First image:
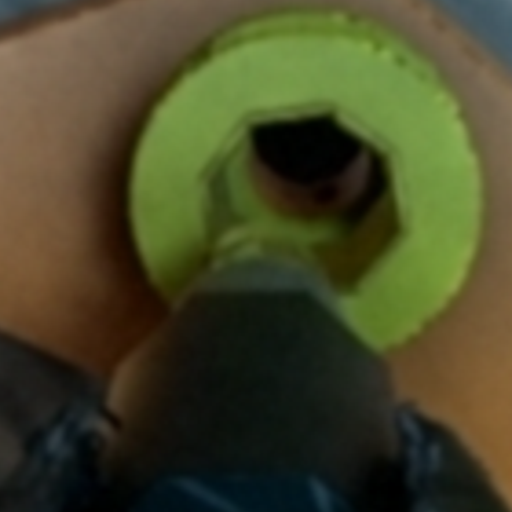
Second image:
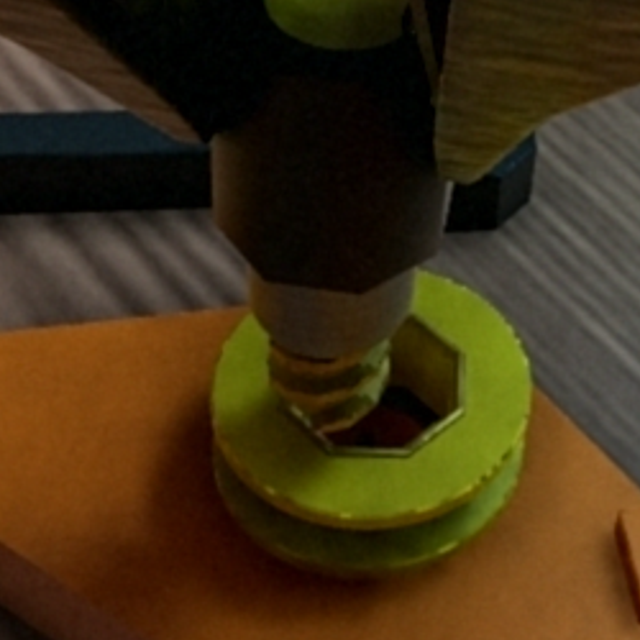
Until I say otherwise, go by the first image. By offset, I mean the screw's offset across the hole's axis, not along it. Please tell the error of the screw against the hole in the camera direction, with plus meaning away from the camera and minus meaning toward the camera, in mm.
+5.5 mm
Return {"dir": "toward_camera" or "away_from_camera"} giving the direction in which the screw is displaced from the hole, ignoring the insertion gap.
{"dir": "away_from_camera"}
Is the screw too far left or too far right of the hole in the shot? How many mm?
Left, 3.6 mm
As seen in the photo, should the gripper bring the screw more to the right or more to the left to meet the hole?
It should bring it more to the right.
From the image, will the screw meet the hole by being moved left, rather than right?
No
